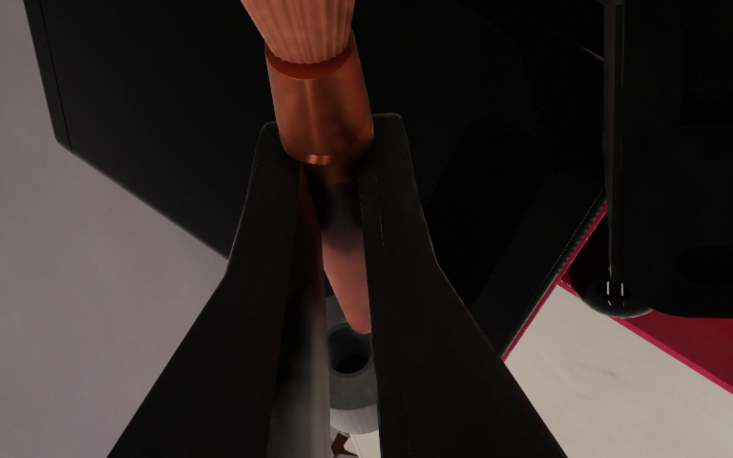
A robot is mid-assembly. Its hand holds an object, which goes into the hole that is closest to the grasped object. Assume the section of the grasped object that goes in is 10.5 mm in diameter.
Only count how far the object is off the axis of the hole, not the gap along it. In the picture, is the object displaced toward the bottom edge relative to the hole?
No
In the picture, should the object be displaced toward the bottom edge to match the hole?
Yes
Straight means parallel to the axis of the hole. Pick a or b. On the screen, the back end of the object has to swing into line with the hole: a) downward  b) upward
a
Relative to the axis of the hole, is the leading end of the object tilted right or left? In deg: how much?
right, 1°
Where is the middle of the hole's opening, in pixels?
[347, 350]
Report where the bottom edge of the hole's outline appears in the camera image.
[347, 373]
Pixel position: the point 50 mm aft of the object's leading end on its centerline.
[345, 217]
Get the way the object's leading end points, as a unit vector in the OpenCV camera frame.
[0.06, 0.42, 0.90]
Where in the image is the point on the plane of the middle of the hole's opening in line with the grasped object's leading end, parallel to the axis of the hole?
[369, 347]
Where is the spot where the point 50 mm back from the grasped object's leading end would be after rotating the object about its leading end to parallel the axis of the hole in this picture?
[351, 245]
